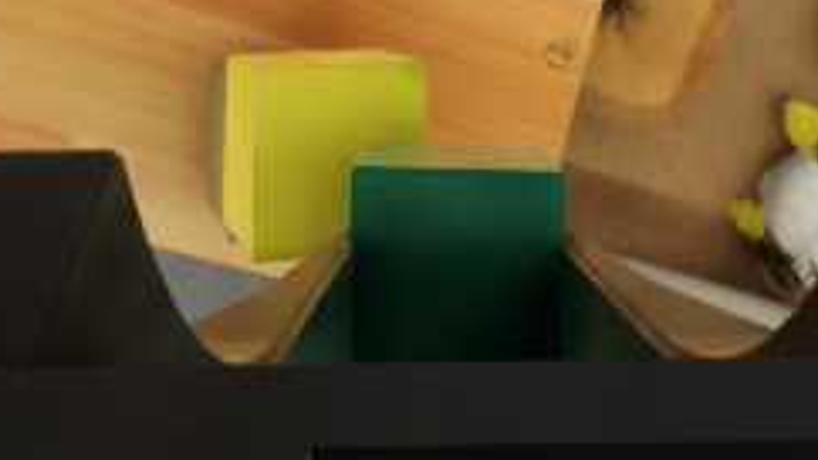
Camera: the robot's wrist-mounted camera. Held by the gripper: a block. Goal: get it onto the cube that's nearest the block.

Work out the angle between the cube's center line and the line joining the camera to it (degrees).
18°
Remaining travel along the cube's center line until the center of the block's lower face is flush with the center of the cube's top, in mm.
8.8 mm
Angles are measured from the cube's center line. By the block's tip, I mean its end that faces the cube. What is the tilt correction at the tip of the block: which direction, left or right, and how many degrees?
Left, 20°
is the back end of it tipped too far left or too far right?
left
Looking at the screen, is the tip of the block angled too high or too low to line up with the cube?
Too low
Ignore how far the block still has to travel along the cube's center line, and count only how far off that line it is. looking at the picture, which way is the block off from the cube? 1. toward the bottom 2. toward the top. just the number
1
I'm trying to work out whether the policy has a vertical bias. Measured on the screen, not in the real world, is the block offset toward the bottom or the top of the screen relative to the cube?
Bottom
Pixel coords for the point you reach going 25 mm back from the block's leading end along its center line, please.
(455, 278)
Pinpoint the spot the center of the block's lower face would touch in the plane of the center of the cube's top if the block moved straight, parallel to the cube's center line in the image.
(435, 225)
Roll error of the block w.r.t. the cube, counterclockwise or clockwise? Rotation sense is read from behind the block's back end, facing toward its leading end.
clockwise
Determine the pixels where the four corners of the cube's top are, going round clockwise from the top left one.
(255, 68), (429, 60), (430, 247), (250, 266)
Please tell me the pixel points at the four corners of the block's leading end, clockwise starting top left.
(366, 139), (545, 144), (545, 342), (358, 337)
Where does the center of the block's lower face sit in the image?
(453, 239)
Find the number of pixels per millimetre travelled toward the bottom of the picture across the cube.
6.5
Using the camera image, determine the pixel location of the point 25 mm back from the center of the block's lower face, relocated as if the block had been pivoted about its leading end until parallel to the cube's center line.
(518, 284)
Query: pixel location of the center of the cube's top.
(344, 159)
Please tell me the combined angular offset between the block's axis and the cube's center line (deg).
20°
